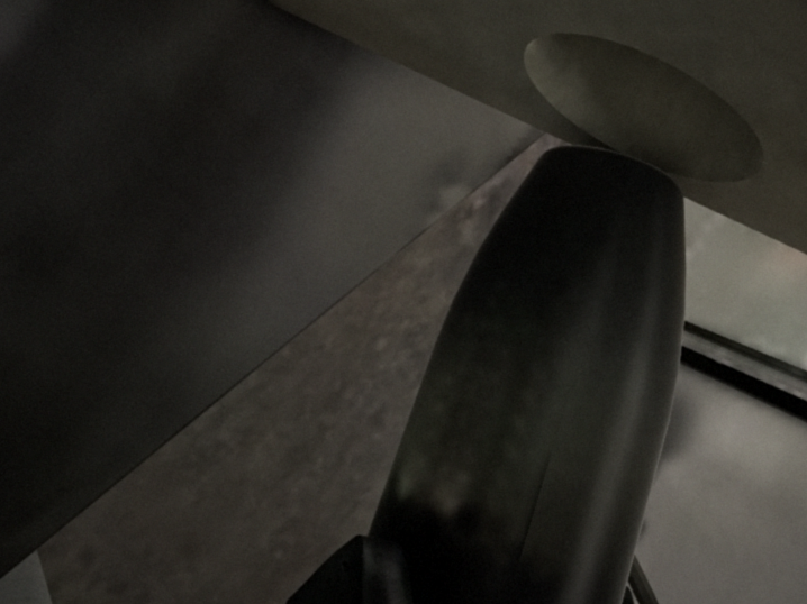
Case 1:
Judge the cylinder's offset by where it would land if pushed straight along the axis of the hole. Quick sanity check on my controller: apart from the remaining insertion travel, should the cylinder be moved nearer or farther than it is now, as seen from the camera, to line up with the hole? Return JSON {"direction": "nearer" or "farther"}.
{"direction": "nearer"}
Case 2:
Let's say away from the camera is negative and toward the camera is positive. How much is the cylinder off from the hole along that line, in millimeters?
-17.9 mm
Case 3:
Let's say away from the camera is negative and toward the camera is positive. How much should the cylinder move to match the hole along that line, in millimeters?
+17.9 mm
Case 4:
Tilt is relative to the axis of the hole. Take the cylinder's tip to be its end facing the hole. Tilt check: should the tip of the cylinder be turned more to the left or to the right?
right
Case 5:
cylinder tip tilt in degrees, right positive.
-11
